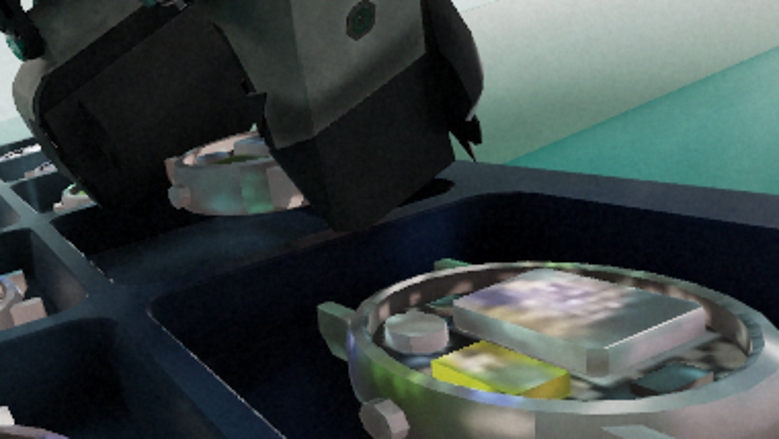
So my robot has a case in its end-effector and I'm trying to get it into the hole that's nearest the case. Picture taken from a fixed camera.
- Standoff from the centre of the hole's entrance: 2.6 mm
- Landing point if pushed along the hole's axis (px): (275, 202)
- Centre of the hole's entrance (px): (214, 205)

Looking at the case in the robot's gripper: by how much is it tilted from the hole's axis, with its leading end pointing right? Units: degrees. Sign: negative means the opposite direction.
1
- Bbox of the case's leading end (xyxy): [182, 164, 378, 219]

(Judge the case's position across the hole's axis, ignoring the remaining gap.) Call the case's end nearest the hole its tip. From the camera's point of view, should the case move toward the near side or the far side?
Toward the far side.

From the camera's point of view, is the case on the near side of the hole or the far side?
The near side.
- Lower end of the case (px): (273, 190)
